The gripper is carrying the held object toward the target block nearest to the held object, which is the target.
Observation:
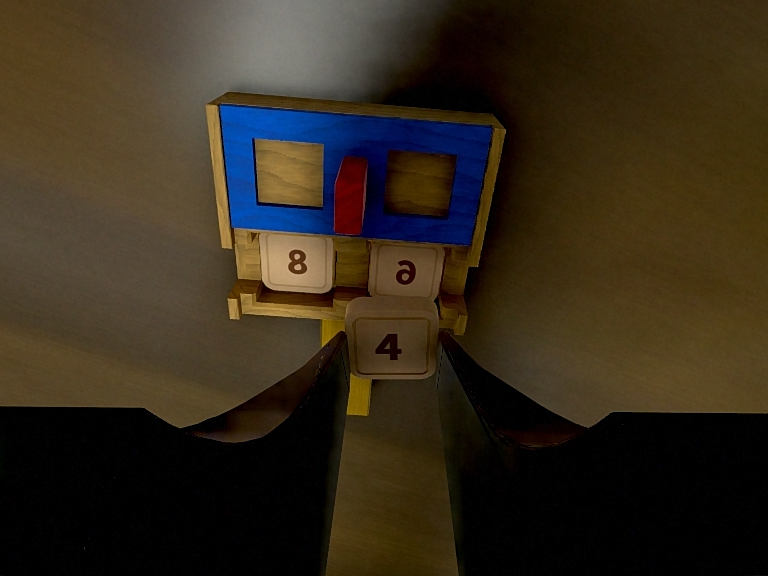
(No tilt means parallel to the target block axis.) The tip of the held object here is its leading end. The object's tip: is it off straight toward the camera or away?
Toward, by 3°.
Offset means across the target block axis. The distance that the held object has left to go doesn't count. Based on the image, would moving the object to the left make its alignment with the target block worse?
Yes
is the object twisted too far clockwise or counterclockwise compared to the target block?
counterclockwise
